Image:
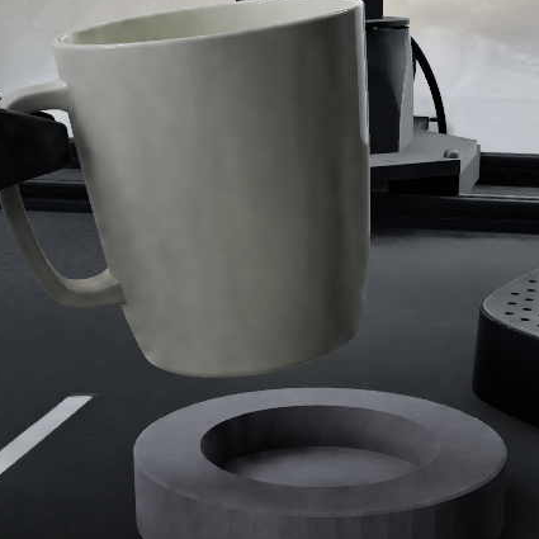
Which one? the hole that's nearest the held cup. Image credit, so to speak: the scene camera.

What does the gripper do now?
Tilt the held cup's top 7° to the right and 3° further from the camera, pivoting on its lower end. Move the held cup 19.2 mm to the right and 9.0 mm further from the camera. Then slide it straight in.
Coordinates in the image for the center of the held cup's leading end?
(252, 342)
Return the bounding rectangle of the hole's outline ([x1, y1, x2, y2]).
[200, 405, 439, 486]
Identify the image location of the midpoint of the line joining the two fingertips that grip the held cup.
(60, 130)
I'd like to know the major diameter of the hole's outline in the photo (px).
239 px
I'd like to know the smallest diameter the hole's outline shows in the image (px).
82 px
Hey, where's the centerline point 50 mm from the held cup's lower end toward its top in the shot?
(227, 163)
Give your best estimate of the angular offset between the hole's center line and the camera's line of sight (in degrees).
70°
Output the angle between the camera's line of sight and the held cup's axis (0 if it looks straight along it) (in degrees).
72°
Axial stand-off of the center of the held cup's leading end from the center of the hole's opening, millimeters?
33.1 mm
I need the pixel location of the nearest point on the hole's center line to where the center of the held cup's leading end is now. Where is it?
(320, 333)
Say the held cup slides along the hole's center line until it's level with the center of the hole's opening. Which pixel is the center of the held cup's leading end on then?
(253, 453)
